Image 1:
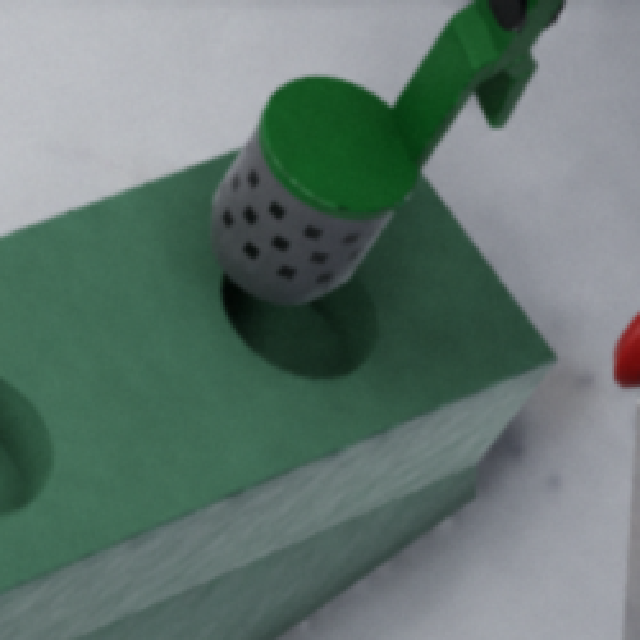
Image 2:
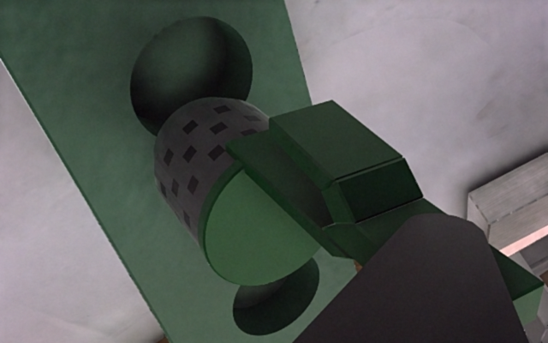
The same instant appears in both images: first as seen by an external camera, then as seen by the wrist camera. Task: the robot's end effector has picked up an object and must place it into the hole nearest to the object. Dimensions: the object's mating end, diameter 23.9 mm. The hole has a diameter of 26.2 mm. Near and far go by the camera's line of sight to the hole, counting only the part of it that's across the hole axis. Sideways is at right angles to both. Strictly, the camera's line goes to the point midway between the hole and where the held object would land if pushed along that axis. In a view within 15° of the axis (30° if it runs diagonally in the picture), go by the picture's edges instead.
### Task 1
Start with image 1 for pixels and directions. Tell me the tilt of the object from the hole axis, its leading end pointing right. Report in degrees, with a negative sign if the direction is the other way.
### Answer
1
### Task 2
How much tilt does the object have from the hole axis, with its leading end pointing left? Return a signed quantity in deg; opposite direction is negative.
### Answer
-1
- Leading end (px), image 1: x=271, y=251
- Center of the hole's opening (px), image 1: x=300, y=307
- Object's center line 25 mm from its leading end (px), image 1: x=335, y=152
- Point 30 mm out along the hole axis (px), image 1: x=378, y=194
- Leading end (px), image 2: x=203, y=147
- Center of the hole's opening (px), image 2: x=194, y=82
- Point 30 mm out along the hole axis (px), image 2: x=271, y=144
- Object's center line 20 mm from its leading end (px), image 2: x=253, y=197
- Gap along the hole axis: 10.7 mm
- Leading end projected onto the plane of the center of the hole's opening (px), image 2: x=180, y=125
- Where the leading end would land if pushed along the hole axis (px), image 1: x=244, y=291
